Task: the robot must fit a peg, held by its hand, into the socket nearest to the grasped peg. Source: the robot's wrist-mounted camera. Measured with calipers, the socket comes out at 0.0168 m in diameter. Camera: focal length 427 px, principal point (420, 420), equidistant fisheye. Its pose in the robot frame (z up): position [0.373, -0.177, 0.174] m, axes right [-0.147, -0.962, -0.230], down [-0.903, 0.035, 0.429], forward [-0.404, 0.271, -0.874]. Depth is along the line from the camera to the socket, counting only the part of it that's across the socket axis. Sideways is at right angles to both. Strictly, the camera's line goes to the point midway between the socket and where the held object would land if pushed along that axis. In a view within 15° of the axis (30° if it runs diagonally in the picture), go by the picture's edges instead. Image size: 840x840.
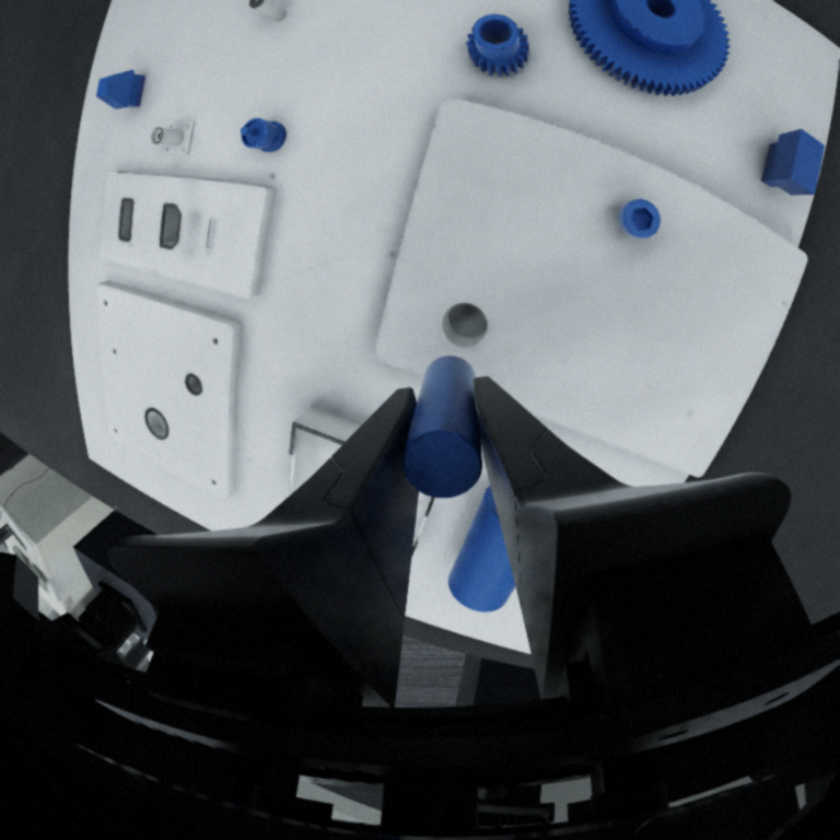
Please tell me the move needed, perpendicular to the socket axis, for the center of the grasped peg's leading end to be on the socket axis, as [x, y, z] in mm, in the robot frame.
[9.5, -1.1, 0.0]
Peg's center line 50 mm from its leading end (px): (445, 466)
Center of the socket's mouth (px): (464, 325)

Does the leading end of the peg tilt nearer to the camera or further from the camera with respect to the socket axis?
Further

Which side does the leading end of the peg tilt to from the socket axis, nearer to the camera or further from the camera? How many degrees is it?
Further, 4.4°
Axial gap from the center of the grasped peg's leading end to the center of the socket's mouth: 33 mm

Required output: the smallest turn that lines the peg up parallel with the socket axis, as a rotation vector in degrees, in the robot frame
[-9, 1, 0]
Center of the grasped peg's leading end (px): (449, 380)
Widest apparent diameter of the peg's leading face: 52 px
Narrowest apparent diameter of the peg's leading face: 49 px

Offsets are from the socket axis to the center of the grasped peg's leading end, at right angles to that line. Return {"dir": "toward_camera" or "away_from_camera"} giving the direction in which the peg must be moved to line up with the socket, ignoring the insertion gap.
{"dir": "toward_camera"}

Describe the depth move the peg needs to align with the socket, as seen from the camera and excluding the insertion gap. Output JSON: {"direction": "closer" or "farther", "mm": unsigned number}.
{"direction": "closer", "mm": 9}

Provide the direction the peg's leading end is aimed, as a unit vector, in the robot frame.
[0.01, 0.15, -0.99]

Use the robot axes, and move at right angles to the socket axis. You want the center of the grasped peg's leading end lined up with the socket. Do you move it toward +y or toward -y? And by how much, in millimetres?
-y, 1 mm
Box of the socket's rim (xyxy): [442, 303, 487, 347]
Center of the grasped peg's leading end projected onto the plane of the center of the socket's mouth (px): (464, 349)
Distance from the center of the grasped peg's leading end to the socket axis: 10 mm
